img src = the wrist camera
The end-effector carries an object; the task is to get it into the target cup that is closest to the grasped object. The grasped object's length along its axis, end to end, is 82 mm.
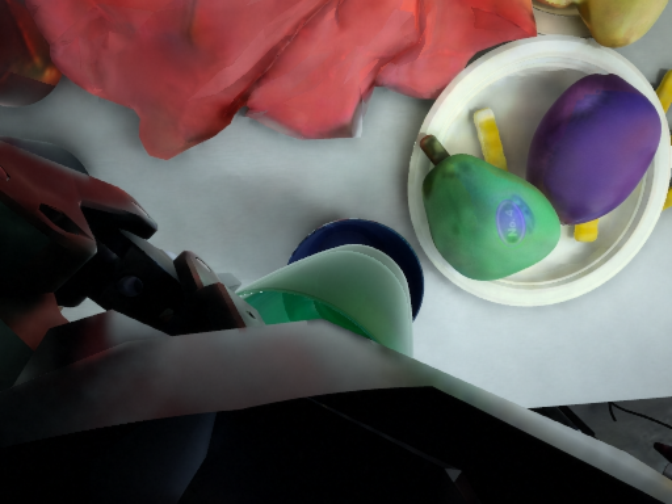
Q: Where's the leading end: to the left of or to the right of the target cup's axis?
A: Right
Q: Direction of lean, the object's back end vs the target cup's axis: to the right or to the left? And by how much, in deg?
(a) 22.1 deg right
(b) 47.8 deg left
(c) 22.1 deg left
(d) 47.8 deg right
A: c
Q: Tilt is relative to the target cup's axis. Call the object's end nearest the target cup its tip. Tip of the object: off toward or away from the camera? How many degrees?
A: Toward, 4.6°
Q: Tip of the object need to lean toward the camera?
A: No
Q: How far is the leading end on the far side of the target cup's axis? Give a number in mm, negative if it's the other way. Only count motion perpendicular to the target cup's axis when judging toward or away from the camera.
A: -4.0
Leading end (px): [359, 290]
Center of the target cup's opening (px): [353, 289]
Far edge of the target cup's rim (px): [371, 351]
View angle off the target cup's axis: 17.2 deg
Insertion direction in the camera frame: [-0.03, -0.20, 0.98]
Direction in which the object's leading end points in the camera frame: [0.31, -0.36, 0.88]
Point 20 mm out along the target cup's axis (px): [356, 301]
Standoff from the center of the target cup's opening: 16.6 mm
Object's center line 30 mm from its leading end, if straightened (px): [365, 310]
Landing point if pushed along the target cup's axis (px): [356, 281]
